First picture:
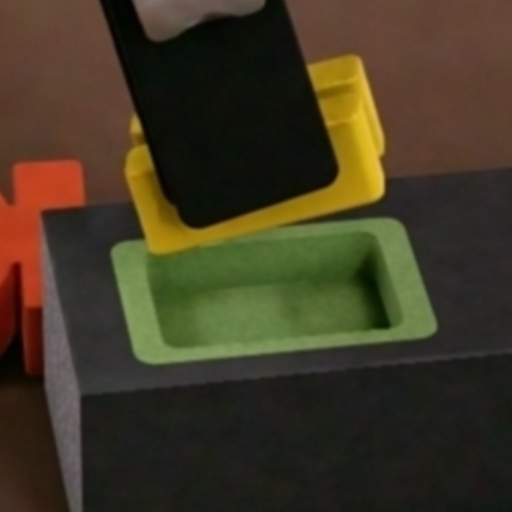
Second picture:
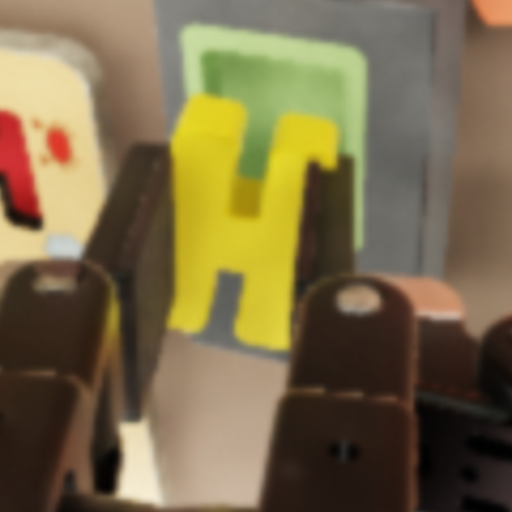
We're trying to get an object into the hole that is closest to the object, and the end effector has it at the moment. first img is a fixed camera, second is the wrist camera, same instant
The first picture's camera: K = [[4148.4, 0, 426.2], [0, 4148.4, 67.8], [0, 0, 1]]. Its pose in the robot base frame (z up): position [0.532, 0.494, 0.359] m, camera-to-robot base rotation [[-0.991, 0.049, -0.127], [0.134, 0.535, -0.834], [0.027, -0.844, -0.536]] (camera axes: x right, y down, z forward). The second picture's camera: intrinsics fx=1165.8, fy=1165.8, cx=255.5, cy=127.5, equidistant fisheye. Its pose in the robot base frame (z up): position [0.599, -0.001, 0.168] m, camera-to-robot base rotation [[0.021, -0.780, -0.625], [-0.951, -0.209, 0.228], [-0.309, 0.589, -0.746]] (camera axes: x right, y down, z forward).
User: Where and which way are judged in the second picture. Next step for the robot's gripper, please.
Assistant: Swing the object's tail end 6 degrees left and 18 degrees to the far side, pivoting on its leading end. Roll it 9 degrees counterclockwise, as seen from its tail end. Shift the object 0.5 mm to the far side. Then guide it straight in.
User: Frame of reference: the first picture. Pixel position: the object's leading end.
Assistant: (269, 195)
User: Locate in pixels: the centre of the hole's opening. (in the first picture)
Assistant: (272, 288)
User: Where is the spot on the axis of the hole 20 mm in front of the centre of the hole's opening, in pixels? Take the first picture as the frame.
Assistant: (273, 166)
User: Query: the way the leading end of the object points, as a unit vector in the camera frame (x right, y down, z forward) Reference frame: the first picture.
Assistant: [0.26, 0.89, 0.37]
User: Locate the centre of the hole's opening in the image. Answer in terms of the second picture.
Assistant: (275, 144)
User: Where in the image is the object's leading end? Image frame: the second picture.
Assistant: (245, 203)
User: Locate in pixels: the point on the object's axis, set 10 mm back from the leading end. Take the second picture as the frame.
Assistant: (238, 236)
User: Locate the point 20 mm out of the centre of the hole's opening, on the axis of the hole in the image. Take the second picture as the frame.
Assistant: (234, 227)
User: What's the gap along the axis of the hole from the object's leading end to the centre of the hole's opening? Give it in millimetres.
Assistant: 15.2 mm
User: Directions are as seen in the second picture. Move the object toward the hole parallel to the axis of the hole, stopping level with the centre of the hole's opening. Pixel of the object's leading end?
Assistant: (276, 142)
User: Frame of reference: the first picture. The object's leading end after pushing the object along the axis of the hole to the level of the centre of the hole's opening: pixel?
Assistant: (268, 288)
